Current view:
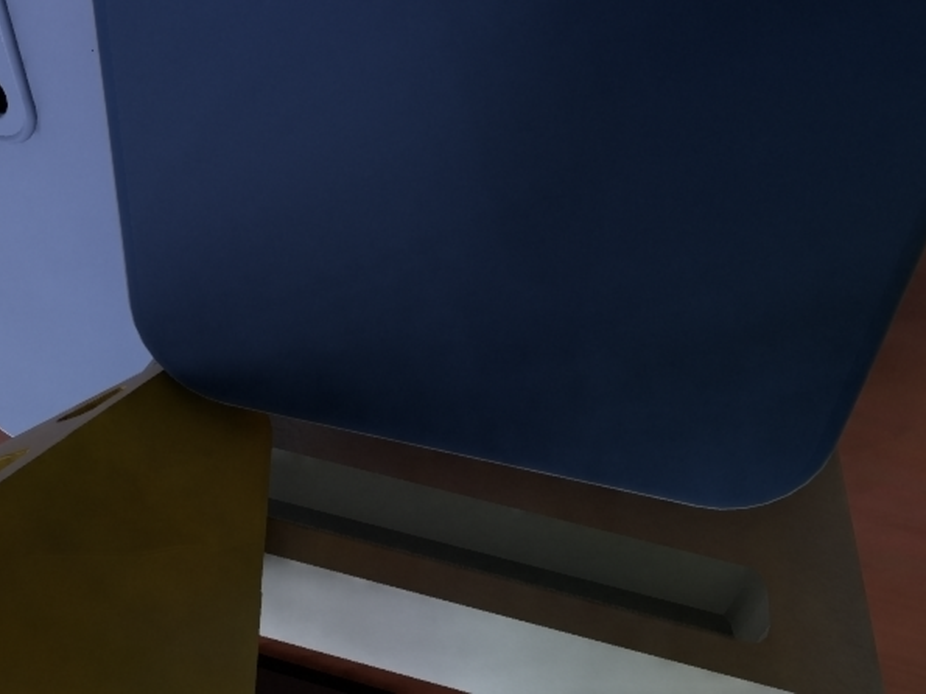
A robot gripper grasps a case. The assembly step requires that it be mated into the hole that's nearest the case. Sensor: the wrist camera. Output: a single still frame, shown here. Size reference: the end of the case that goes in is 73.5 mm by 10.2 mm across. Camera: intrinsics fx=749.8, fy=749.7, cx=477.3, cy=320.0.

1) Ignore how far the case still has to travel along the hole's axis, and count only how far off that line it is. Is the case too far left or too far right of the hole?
left

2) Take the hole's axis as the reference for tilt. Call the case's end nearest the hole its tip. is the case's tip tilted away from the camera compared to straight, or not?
no

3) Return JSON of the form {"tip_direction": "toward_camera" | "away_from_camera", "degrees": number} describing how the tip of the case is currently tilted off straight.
{"tip_direction": "toward_camera", "degrees": 12}

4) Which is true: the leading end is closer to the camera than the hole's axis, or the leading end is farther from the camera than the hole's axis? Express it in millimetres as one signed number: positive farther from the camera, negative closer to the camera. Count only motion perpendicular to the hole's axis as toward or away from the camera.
-3.0

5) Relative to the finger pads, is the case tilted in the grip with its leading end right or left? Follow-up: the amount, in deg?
left, 31°
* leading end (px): (460, 435)
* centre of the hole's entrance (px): (492, 537)
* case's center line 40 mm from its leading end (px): (511, 67)
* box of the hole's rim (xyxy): [226, 447, 767, 637]
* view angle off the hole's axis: 33°
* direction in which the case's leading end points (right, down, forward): [-0.12, 0.86, 0.49]
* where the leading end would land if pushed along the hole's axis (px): (444, 547)
